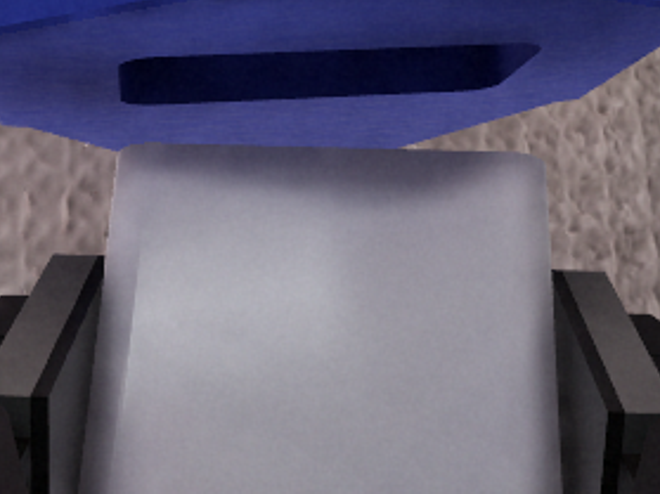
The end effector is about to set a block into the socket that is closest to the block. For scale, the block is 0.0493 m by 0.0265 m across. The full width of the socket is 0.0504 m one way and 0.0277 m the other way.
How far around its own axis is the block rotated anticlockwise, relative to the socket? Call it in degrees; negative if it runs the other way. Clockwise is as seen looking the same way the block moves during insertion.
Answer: 8
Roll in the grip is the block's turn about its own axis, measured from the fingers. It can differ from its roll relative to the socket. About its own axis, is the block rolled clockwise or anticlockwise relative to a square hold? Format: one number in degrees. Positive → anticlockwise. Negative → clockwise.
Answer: 1
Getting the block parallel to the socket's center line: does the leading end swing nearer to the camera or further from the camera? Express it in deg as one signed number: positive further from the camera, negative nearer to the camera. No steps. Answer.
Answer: -15
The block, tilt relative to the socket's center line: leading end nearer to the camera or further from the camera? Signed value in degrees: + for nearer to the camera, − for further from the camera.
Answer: -15
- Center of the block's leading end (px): (332, 192)
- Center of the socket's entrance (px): (325, 75)
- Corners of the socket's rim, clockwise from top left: (117, 58), (551, 41), (492, 90), (120, 106)
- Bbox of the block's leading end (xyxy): [112, 141, 551, 235]
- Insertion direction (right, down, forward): [-0.08, -0.97, 0.23]
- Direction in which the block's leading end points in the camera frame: [0.01, -0.88, 0.48]
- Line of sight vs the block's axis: 68 degrees
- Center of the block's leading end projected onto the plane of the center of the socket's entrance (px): (324, 73)
